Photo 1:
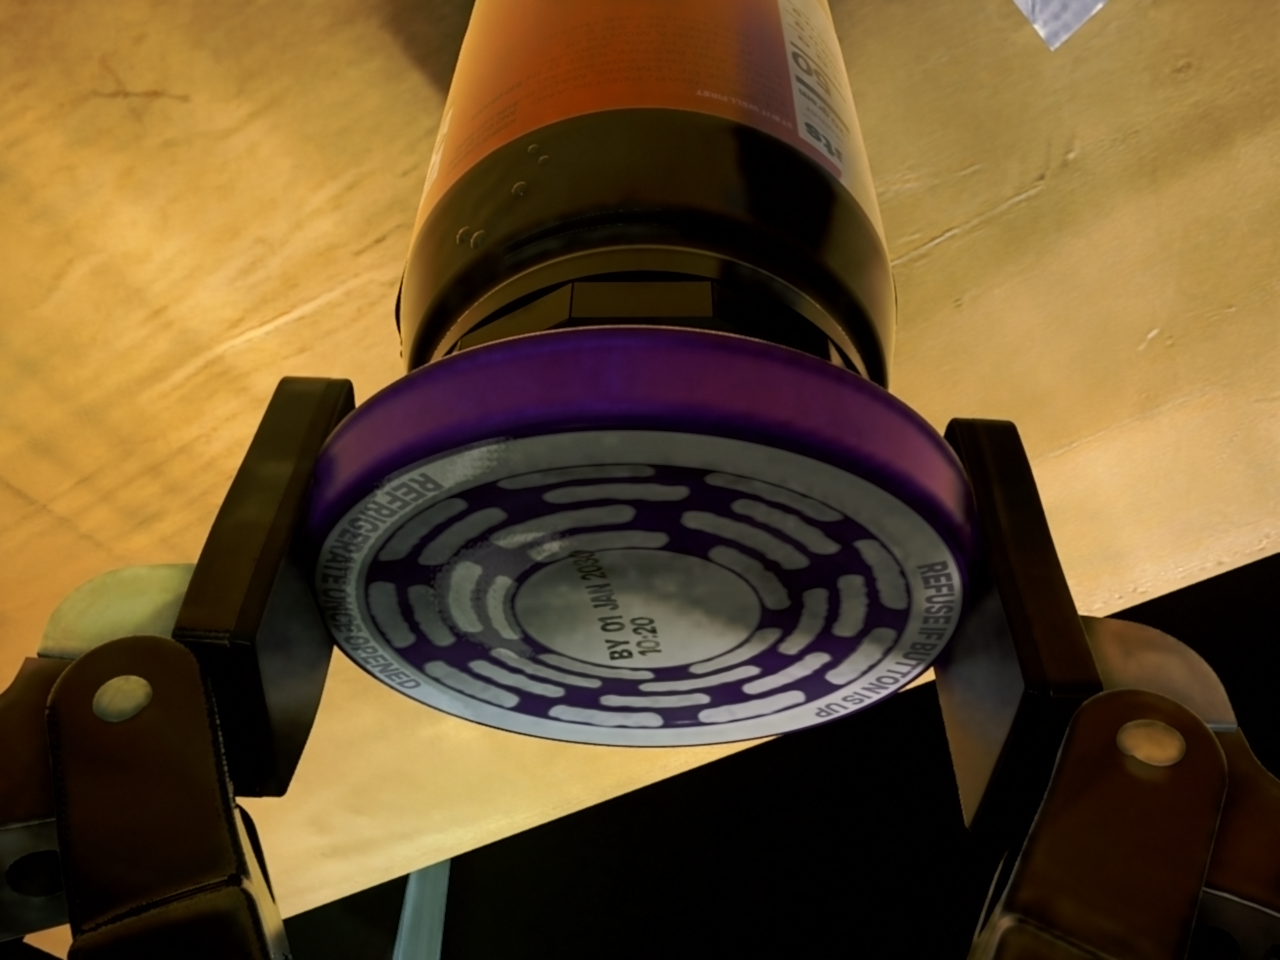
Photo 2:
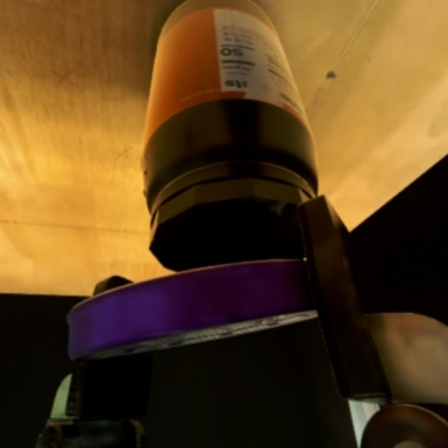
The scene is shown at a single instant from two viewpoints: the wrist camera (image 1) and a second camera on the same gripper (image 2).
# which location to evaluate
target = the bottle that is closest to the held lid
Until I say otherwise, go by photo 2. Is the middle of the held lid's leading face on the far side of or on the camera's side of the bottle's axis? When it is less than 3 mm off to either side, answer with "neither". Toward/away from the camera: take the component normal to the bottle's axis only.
camera's side
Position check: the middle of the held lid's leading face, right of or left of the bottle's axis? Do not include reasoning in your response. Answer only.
left
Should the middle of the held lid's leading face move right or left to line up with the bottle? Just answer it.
right
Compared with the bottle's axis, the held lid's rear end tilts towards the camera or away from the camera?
away
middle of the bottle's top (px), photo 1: (646, 507)
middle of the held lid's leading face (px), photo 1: (639, 541)
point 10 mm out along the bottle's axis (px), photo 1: (646, 567)
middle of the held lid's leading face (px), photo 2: (208, 298)
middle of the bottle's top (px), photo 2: (237, 249)
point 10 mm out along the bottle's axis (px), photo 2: (240, 276)
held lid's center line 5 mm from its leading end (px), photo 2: (211, 318)
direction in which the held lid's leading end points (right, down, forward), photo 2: [-0.18, -0.89, 0.42]
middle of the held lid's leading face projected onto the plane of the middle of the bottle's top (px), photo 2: (206, 233)
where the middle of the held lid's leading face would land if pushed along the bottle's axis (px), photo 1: (640, 410)
